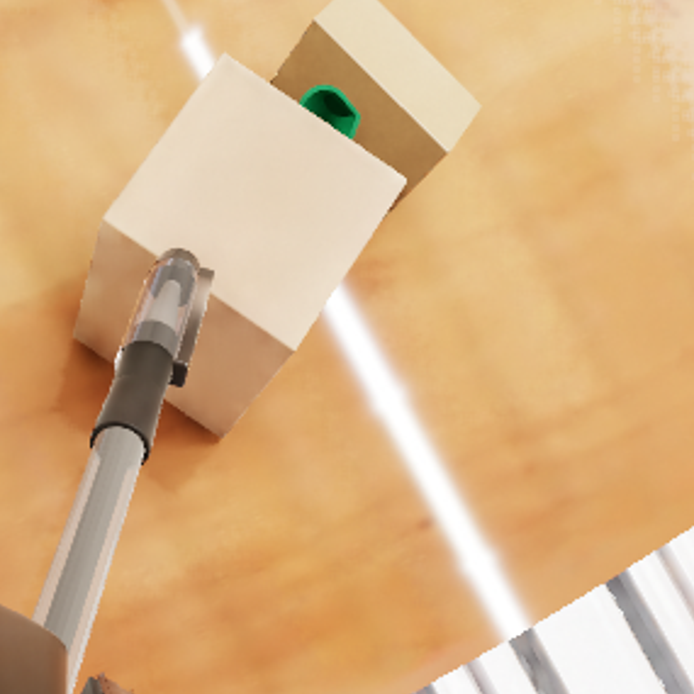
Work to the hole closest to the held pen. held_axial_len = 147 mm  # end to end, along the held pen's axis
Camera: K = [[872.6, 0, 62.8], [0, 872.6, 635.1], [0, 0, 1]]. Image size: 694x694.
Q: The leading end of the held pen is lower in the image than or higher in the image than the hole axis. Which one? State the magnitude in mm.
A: 7.3 mm higher
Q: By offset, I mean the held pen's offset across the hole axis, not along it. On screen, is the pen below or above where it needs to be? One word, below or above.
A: above
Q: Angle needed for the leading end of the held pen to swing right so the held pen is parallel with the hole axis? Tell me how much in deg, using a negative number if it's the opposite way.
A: 17
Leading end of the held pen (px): (183, 271)
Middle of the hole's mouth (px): (327, 117)
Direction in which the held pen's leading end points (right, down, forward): [0.24, -0.75, 0.61]
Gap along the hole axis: 104.6 mm
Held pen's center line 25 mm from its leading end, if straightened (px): (131, 327)
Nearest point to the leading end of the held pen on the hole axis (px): (168, 295)
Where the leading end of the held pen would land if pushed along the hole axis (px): (344, 93)
